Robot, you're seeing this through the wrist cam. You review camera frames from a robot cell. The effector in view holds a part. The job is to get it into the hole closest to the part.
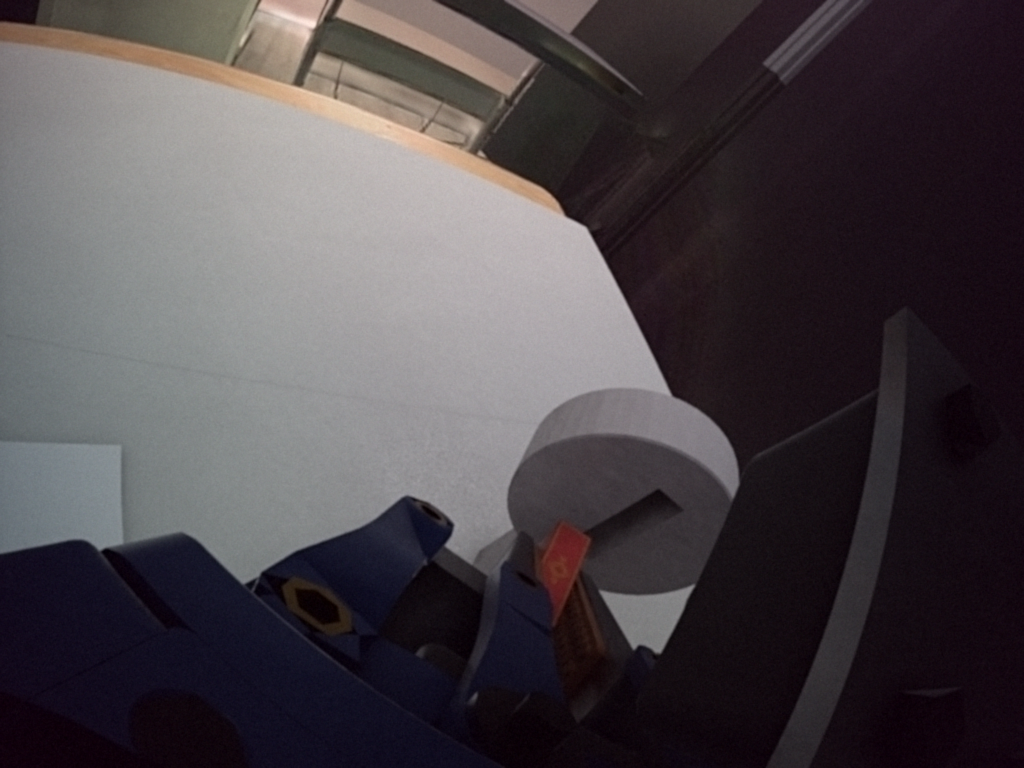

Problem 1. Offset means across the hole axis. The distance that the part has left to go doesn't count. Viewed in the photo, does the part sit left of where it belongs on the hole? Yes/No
Yes
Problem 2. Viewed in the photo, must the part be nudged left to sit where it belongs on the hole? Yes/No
No
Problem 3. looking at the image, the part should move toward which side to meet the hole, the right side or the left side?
the right side
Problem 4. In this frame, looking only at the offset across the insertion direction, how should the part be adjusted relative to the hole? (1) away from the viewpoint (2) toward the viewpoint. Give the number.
2
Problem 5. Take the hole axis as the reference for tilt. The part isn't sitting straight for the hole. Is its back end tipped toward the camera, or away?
Toward
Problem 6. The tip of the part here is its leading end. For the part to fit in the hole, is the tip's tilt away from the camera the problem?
Yes
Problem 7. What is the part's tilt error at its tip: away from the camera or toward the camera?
The tip is off by 4.8° away from the camera.
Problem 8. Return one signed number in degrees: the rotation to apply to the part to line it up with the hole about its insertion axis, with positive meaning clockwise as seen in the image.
12.1
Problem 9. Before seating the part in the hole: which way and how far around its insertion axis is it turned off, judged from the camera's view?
counterclockwise 12.1°
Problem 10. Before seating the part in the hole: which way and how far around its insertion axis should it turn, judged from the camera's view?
clockwise 12.1°
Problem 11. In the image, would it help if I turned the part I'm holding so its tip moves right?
No
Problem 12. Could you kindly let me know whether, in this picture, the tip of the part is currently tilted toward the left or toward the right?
The tip is tilted toward the right.
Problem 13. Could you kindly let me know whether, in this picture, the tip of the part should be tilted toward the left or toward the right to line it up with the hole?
The tip should be tilted toward the left.
